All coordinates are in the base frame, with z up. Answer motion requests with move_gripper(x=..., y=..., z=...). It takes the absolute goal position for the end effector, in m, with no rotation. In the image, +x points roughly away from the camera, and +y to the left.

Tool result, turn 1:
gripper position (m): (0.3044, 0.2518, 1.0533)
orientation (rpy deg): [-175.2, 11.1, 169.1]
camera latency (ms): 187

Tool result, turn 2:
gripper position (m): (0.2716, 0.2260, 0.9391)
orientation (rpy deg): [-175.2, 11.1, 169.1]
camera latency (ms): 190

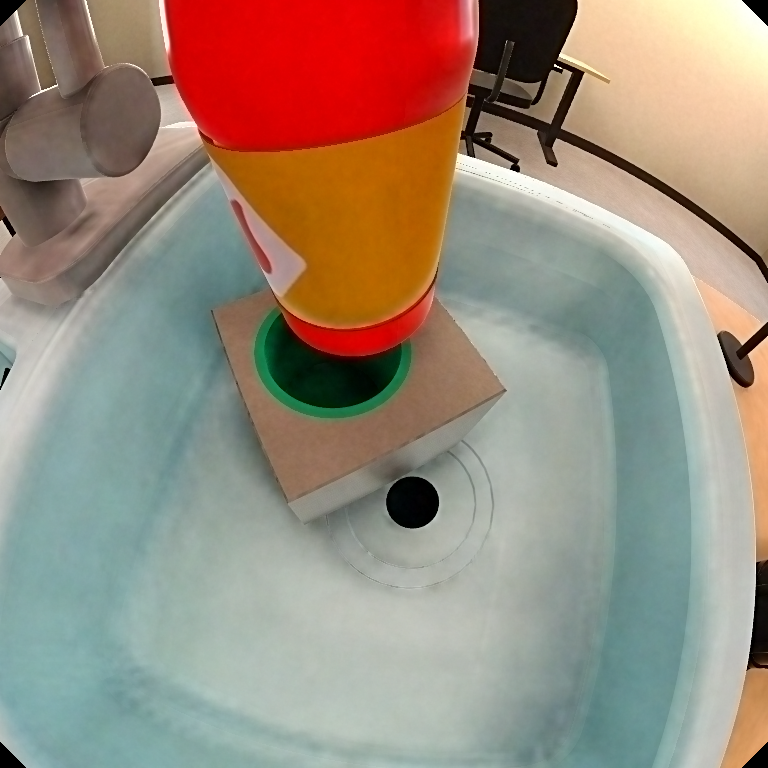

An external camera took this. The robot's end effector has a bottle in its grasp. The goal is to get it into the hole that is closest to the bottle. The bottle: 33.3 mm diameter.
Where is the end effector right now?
(0.2716, 0.2260, 0.9391)
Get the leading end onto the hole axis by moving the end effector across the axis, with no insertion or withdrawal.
move_gripper(x=0.2668, y=0.2305, z=0.9391)
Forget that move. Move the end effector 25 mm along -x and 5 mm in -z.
move_gripper(x=0.2466, y=0.2260, z=0.9341)
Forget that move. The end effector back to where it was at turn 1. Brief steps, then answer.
Now at (0.2716, 0.2260, 0.9391)
Move by (0.0328, 0.0258, 0.1142)
x: 0.2716 + 0.0328 = 0.3044
y: 0.2260 + 0.0258 = 0.2518
z: 0.9391 + 0.1142 = 1.0533
=> move_gripper(x=0.3044, y=0.2518, z=1.0533)
